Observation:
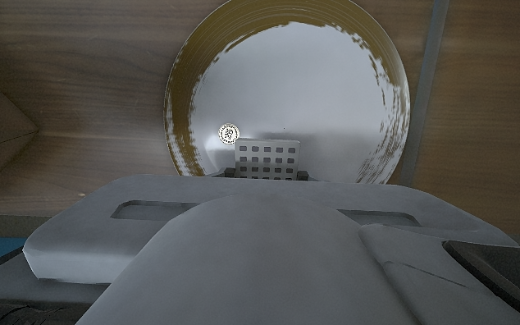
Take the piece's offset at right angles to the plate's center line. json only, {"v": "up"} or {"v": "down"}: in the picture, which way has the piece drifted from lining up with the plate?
{"v": "down"}

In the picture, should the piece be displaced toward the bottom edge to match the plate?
No

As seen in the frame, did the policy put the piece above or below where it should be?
Below

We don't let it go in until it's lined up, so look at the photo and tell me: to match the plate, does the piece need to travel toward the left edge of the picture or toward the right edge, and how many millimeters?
Toward the right edge, 20.7 mm

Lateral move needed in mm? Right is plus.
20.7 mm

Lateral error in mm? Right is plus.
-20.7 mm
